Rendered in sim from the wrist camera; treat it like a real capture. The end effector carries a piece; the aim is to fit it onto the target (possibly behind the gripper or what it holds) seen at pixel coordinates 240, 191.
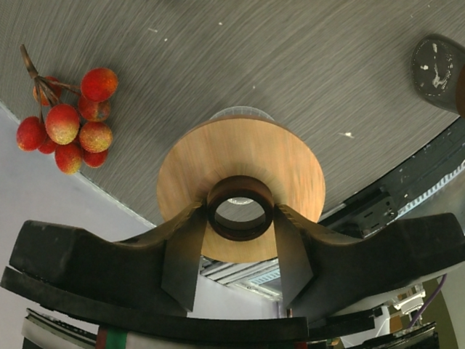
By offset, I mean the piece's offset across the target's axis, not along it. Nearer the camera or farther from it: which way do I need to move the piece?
Farther from it.
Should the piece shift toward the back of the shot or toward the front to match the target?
Toward the back
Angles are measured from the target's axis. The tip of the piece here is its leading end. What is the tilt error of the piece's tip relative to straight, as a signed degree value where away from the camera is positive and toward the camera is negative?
+12°
